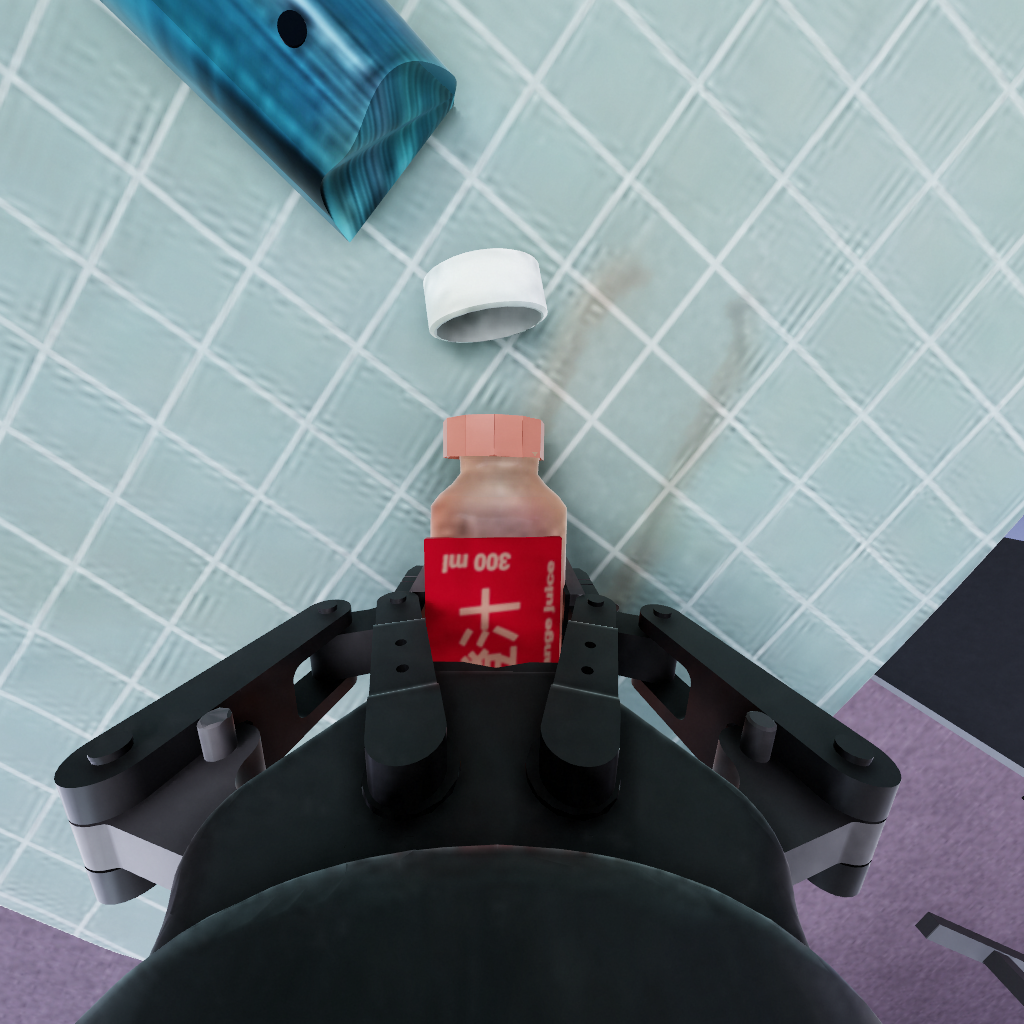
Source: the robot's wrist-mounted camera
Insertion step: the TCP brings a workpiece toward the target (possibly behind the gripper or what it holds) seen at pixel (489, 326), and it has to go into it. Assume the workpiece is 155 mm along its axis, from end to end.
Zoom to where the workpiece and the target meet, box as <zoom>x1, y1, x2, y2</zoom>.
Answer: <zoom>160, 140, 770, 750</zoom>
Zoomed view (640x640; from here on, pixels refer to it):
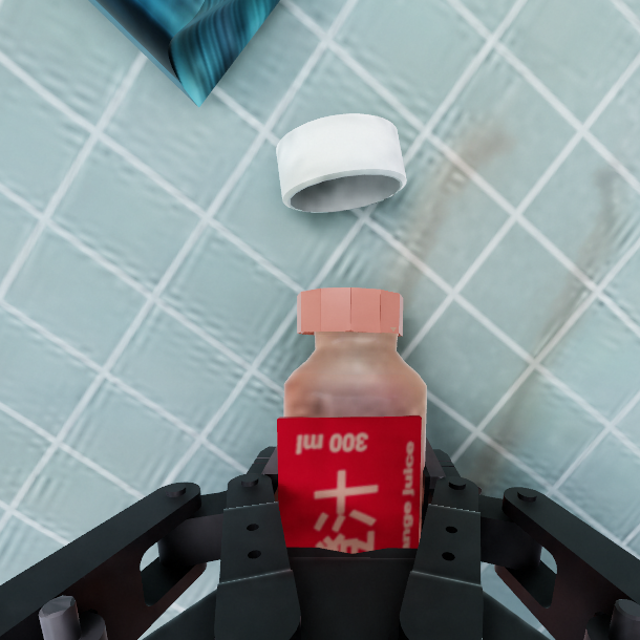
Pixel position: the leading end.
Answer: (350, 296)
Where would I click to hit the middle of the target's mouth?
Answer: (345, 195)
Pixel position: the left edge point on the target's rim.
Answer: (290, 204)
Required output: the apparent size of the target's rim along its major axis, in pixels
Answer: 110 px
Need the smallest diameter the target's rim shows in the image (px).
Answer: 33 px
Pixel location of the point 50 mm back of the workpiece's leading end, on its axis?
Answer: (348, 439)
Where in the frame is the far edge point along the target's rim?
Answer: (347, 209)
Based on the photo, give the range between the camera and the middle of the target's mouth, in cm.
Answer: 14.7 cm
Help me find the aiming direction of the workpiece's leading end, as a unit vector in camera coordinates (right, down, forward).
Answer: [0.02, -1.00, -0.09]
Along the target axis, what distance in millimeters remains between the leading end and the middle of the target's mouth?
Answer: 33 mm
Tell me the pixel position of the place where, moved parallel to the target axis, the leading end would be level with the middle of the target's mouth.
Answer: (332, 192)
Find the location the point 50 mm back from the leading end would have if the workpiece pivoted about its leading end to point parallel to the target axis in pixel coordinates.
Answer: (373, 433)
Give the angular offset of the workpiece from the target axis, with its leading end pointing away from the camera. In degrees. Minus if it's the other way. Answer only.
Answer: 6.7
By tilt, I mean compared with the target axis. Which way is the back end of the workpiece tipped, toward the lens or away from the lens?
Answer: Toward the lens
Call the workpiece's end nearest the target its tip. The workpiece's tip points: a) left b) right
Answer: b
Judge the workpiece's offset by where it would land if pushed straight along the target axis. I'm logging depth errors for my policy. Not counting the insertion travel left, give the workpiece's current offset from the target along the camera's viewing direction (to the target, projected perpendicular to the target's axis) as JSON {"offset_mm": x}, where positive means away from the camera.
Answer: {"offset_mm": -5}
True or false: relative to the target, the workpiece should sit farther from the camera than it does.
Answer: True
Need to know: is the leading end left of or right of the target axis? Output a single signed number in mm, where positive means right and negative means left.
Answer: -4
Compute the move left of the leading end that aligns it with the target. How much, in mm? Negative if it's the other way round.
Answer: -4
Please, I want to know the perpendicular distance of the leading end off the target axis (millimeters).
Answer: 7 mm
